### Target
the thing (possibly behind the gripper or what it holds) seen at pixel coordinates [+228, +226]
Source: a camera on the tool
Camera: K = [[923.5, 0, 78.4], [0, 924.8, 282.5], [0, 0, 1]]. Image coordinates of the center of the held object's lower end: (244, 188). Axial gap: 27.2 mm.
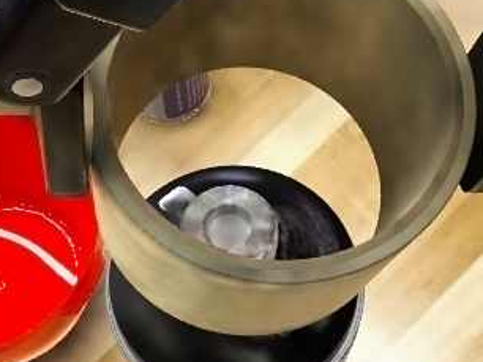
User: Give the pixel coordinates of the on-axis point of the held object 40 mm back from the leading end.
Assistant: (270, 109)
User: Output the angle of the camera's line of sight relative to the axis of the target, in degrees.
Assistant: 24°
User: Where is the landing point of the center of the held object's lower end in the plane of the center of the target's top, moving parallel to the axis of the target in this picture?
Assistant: (245, 239)
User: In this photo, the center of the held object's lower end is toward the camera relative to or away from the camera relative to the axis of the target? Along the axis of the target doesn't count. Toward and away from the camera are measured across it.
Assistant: toward
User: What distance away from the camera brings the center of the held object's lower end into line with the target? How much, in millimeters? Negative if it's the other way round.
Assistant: 3
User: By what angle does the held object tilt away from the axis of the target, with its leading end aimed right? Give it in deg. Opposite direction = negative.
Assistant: -6
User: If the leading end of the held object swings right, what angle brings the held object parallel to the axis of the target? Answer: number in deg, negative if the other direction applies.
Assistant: 6
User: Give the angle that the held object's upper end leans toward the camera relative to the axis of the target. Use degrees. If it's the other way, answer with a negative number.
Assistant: 7
